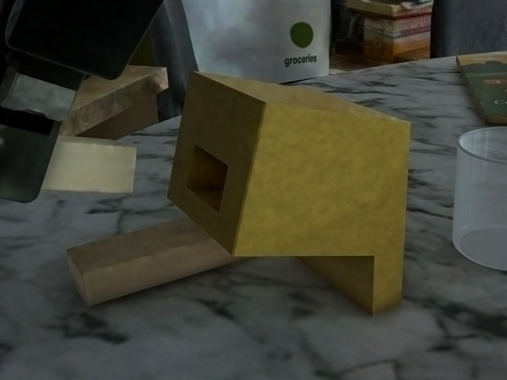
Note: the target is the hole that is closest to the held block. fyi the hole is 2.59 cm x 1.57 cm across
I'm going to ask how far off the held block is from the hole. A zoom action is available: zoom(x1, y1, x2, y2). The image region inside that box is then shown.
zoom(0, 60, 310, 370)
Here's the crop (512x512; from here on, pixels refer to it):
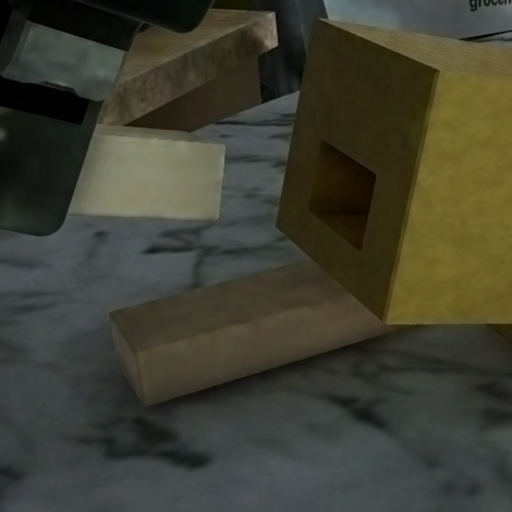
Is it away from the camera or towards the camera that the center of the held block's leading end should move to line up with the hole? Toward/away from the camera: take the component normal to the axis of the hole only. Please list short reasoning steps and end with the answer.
Leading end at (201, 174), hole at (340, 193)
Gap along the axis ≈ 25.5 mm
Pushed straight in, it lands at (318, 182)
Its miss has a component of 22.4 px away from the camera
Scale that way ≈ 2.18 px/mm
Offset = 22.4 / 2.18 = 10.3 mm
Final answer: Towards
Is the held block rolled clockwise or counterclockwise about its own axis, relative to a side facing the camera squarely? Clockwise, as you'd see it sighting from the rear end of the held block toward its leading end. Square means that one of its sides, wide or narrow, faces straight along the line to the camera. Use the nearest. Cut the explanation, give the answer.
Clockwise
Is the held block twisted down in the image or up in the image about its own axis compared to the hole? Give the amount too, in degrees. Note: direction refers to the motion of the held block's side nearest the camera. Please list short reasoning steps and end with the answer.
Across its leading end, its midline runs from (198, 211) to (205, 137)
Matched to the hole, that would run from (196, 209) to (207, 138)
So it's rolled about 9° up in the image
Final answer: 9° up
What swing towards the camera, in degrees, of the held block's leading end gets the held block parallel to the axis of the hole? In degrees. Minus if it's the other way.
-1
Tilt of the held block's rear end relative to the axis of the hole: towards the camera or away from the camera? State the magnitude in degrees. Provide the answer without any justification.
1° away
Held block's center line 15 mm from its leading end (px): (125, 169)
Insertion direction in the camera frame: [0.85, 0.05, 0.52]
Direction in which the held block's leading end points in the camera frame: [0.86, 0.04, 0.51]
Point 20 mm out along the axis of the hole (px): (247, 187)
